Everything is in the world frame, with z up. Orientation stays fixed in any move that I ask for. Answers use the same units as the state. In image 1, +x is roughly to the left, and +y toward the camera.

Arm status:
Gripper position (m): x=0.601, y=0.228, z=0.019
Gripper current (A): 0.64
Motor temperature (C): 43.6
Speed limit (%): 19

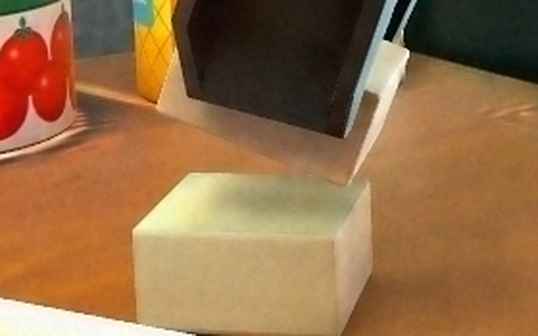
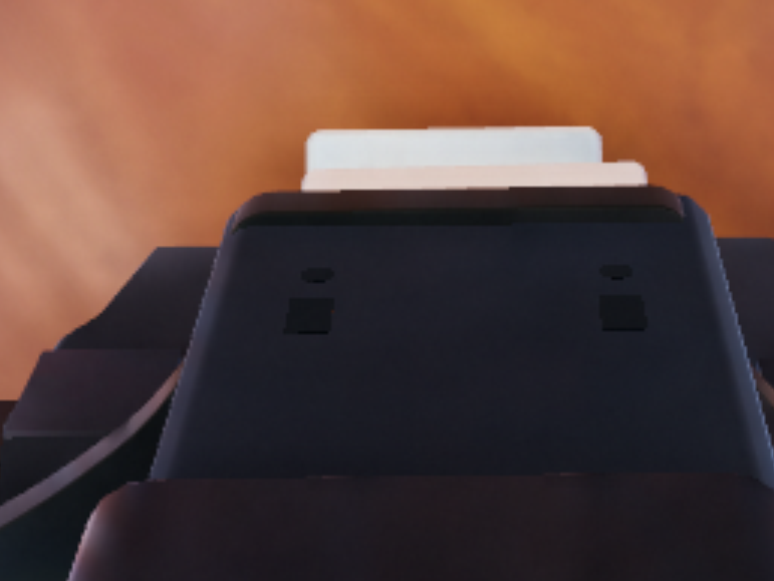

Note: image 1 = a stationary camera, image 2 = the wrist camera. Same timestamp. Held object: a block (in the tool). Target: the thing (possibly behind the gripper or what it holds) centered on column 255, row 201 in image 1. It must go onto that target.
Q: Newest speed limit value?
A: 19%
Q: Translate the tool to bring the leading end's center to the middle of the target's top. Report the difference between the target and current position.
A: x=0.003, y=0.002, z=-0.011
